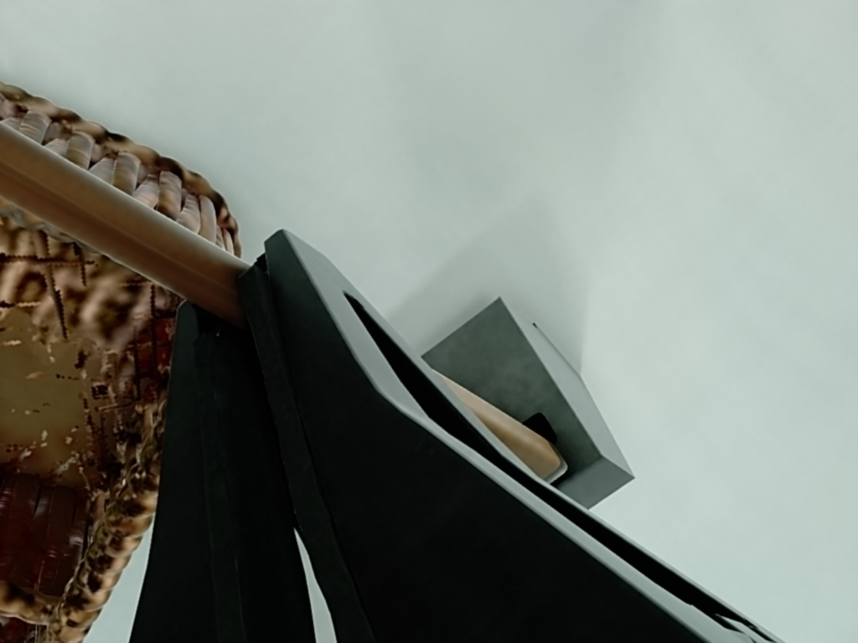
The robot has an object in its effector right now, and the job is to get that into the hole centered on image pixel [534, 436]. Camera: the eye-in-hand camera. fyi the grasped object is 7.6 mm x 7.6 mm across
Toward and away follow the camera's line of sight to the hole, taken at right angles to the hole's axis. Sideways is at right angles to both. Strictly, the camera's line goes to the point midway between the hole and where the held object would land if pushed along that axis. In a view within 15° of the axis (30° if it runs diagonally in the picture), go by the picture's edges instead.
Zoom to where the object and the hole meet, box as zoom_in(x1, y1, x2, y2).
zoom_in(460, 400, 650, 590)
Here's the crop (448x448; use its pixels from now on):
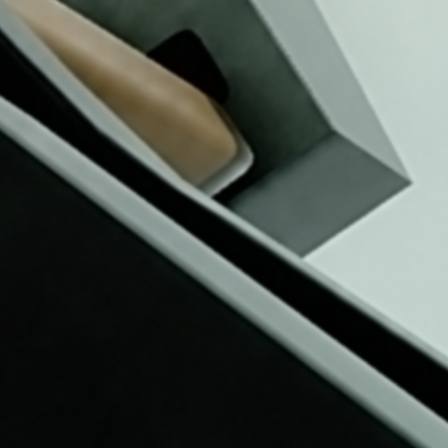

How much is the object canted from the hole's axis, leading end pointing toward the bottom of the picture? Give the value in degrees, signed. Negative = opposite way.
0

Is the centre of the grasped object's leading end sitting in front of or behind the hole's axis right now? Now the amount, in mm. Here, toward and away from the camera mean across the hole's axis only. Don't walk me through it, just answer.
7.2 mm in front

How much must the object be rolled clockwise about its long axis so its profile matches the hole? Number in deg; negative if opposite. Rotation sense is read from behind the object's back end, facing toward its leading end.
2

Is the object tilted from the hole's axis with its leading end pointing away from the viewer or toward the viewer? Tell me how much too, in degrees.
1 degree away
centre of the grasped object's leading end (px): [204, 154]
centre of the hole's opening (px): [175, 84]
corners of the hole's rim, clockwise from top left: [117, 74], [190, 22], [235, 95], [161, 147]
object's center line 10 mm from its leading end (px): [165, 132]
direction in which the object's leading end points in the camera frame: [0.43, 0.31, 0.85]
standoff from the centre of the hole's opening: 3.5 mm
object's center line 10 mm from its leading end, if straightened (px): [163, 130]
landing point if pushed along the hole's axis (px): [218, 161]
